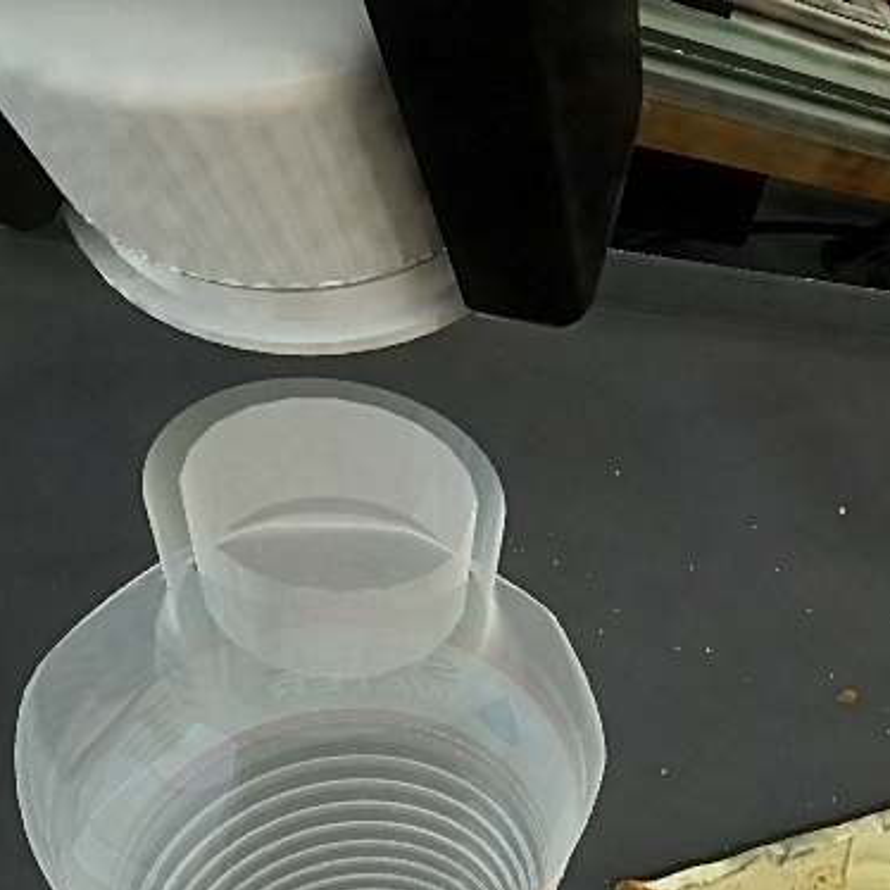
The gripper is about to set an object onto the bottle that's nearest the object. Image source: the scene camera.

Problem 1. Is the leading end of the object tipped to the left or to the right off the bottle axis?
right

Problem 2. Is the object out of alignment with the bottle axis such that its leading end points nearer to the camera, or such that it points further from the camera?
further
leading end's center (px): (324, 188)
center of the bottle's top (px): (338, 489)
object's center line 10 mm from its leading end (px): (255, 34)
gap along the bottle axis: 29 mm
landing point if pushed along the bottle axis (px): (335, 490)
